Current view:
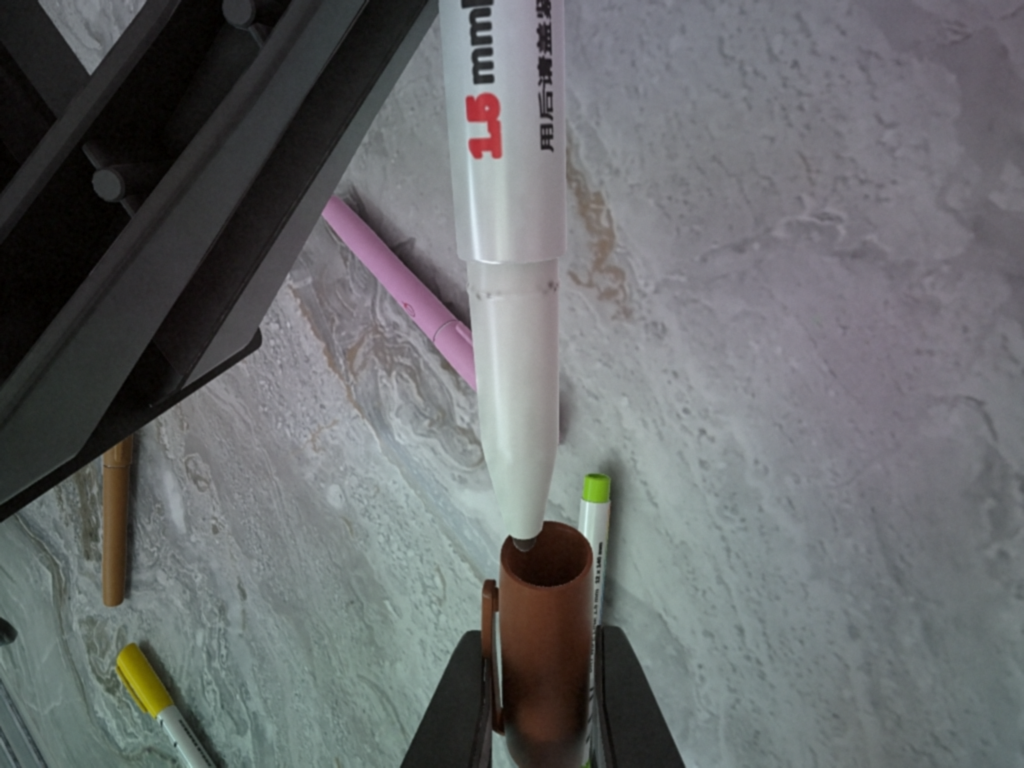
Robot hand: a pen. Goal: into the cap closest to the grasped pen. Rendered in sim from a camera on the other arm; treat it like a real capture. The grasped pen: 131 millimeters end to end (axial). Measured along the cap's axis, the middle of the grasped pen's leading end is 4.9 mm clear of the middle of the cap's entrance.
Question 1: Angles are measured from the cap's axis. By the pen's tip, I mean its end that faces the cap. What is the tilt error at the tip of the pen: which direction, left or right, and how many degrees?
Right, 2°
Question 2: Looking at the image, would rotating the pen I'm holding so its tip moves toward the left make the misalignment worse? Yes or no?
No
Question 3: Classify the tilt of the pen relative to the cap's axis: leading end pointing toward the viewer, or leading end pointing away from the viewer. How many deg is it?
14° toward
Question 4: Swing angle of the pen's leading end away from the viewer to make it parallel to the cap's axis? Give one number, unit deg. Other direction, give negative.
14
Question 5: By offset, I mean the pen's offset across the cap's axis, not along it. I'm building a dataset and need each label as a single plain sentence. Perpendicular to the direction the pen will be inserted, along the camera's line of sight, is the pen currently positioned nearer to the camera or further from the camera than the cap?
It is positioned nearer to the camera.
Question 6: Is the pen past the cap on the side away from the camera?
No
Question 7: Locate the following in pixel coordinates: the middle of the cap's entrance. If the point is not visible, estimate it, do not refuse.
(546, 553)
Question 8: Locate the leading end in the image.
(524, 549)
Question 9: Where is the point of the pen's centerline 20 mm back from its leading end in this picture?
(516, 373)
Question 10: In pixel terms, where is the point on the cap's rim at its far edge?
(545, 523)
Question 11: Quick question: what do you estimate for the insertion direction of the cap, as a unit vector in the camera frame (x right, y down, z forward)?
[0.02, 0.83, 0.56]
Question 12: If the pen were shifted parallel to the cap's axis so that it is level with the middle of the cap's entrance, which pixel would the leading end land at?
(525, 580)
